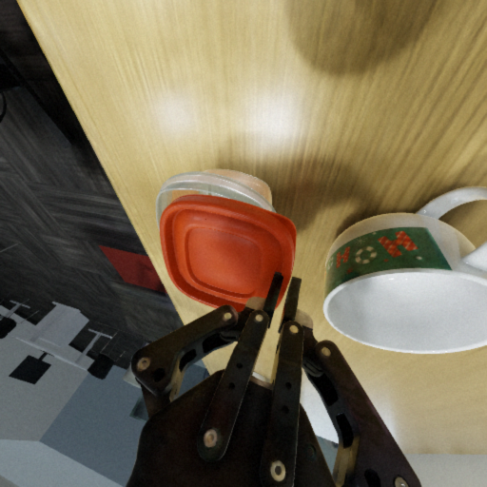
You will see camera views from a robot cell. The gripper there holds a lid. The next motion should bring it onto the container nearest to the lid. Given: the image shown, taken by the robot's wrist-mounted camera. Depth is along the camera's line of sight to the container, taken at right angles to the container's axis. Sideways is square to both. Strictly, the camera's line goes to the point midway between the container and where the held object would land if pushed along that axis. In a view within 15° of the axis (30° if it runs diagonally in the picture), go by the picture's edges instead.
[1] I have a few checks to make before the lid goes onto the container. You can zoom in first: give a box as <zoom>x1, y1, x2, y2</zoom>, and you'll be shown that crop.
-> <zoom>130, 110, 410, 390</zoom>
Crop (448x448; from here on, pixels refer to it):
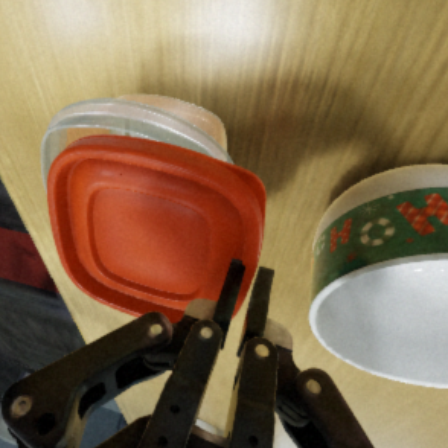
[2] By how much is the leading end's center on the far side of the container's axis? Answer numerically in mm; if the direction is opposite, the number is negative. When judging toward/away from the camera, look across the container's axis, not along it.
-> -9
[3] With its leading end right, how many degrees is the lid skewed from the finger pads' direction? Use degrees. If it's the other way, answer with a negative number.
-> -2.1
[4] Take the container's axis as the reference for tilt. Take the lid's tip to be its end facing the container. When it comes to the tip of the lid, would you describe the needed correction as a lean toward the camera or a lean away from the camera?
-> Toward
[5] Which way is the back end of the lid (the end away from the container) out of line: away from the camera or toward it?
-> Toward it
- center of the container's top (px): (130, 215)
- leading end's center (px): (155, 237)
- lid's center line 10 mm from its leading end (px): (148, 249)
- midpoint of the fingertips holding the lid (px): (249, 276)
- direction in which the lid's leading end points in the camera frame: [0.30, -0.54, 0.79]
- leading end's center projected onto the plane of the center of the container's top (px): (162, 222)
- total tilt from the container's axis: 9.4°
